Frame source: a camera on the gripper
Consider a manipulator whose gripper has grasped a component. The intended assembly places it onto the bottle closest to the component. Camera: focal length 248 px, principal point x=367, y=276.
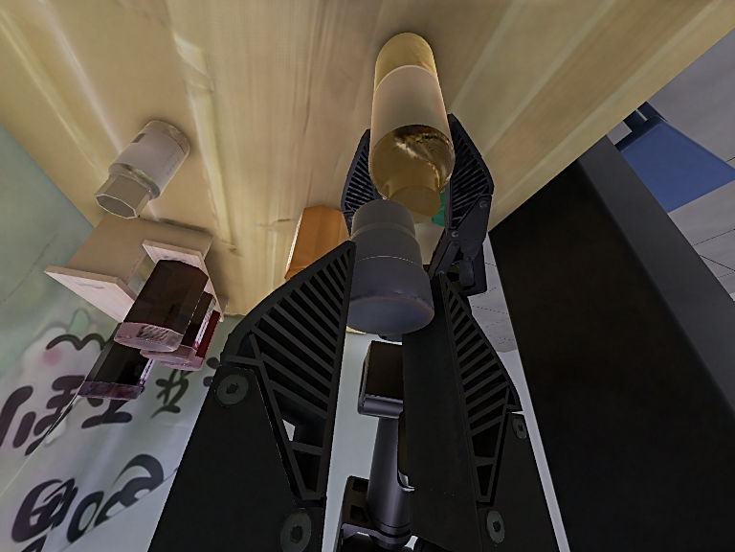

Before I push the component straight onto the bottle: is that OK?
No. Tilt the component's tail end 3° farther from the camera, pivoting on its leading end. Move the component 13.8 mm right and 5.1 mm farther from the camera. Then push it straight on.

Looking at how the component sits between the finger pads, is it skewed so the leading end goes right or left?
Left

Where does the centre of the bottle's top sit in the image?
x=413, y=206

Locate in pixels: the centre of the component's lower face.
x=382, y=223

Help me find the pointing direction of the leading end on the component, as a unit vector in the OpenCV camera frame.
[0.04, -0.83, 0.55]

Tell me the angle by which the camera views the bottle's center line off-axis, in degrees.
44°

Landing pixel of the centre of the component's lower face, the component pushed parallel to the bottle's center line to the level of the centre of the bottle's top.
x=383, y=199

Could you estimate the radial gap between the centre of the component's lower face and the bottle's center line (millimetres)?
14.7 mm
